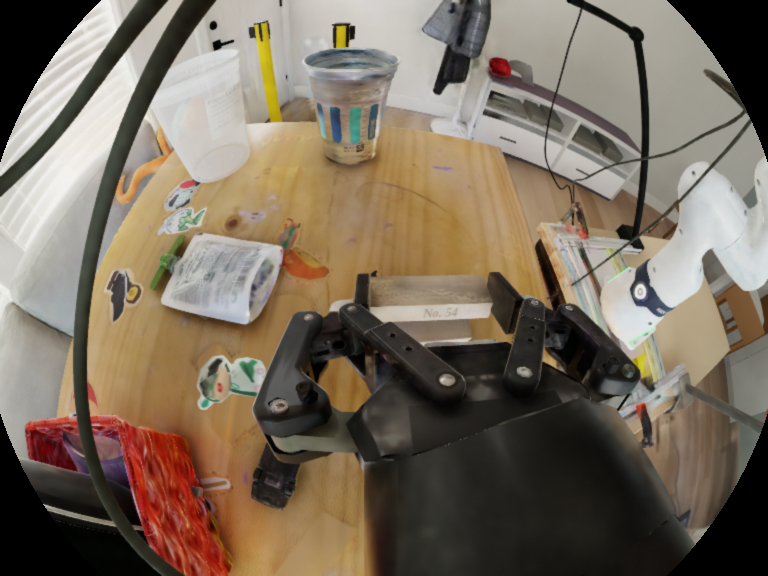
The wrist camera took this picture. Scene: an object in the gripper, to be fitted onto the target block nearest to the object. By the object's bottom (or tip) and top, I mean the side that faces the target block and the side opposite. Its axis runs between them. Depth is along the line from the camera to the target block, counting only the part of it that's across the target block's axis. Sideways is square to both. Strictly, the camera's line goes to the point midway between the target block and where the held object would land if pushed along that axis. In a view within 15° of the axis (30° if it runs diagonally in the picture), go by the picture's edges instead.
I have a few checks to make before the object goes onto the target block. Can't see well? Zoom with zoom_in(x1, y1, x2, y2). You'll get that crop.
zoom_in(320, 200, 510, 390)
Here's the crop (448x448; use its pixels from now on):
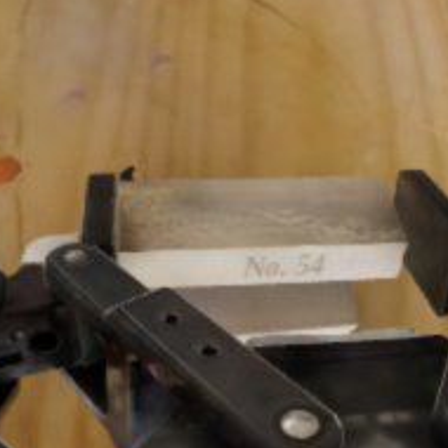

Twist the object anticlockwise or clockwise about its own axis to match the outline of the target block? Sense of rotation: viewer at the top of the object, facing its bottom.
Anticlockwise

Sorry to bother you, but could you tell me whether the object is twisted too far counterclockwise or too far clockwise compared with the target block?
Clockwise

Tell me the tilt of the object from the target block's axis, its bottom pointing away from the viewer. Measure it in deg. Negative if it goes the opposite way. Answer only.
-13

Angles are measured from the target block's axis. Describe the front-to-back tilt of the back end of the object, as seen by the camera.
Leaning away from the camera

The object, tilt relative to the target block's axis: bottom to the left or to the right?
Right

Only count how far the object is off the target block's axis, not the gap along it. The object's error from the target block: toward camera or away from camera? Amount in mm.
Away from camera, 8 mm.

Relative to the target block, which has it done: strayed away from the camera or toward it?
away

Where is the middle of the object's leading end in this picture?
(254, 248)

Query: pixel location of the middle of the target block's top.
(231, 295)

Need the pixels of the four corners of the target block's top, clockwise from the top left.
(95, 261), (344, 247), (361, 326), (101, 346)

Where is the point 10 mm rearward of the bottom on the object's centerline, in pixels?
(259, 223)

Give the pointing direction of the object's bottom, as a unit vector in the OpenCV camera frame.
[-0.02, 0.70, 0.71]

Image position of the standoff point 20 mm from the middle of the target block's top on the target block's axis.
(247, 268)

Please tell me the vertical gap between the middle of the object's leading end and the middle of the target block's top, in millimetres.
17

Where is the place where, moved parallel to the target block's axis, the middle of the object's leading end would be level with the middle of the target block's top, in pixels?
(241, 272)

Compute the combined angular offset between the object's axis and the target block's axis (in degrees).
18
